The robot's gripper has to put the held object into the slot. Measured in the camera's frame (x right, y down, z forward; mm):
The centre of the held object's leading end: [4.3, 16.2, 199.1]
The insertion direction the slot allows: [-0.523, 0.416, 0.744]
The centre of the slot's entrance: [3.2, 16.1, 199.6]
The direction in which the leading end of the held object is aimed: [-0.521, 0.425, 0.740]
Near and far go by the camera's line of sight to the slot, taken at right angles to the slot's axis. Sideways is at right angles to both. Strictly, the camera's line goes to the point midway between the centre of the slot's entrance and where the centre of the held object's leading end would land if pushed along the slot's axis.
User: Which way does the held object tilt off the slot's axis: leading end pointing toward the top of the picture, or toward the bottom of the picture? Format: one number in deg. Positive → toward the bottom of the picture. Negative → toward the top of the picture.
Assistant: +1
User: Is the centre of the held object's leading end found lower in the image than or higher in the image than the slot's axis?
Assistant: Lower
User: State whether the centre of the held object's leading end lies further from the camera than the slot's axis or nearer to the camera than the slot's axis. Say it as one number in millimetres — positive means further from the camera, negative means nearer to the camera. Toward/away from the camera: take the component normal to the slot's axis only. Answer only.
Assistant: 0
